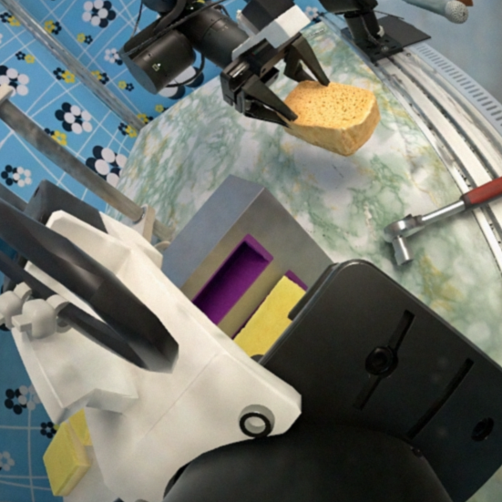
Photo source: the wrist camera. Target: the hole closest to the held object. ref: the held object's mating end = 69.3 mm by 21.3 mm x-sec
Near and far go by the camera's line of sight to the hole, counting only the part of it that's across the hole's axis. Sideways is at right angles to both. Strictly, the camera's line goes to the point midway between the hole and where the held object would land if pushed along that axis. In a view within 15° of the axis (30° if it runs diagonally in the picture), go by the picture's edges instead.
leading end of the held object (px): [259, 323]
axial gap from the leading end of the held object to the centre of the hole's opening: 0.7 mm
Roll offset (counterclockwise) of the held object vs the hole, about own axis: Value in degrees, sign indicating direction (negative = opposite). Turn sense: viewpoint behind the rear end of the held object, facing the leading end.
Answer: 3.1
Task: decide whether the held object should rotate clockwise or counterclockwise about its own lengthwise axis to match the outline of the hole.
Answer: clockwise
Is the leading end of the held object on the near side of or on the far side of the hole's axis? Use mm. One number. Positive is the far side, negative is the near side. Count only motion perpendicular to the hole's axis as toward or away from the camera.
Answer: -2.2
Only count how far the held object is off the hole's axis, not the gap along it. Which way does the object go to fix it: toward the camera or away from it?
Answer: Away from the camera, 2.2 mm.
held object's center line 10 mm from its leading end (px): [268, 332]
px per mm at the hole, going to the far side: 1.0
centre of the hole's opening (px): [260, 324]
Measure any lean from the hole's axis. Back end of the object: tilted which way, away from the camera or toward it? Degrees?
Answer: Away from the camera, 4.0°
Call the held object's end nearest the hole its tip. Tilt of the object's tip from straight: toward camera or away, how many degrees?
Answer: Toward, 4.0°
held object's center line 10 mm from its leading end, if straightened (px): [267, 331]
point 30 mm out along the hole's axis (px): [285, 352]
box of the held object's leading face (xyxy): [216, 274, 301, 363]
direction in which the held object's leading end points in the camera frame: [-0.52, -0.32, 0.79]
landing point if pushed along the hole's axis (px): [259, 322]
